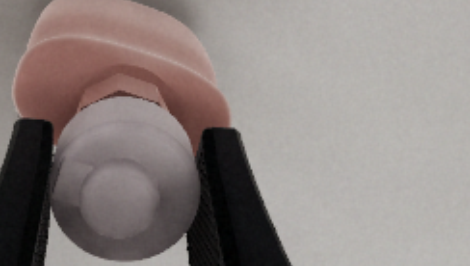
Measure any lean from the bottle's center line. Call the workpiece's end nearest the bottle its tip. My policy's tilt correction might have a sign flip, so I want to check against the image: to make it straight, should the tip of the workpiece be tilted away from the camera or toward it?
The tip should be tilted away from the camera.
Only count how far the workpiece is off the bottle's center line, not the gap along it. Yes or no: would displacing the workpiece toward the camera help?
Yes
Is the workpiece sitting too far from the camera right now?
Yes
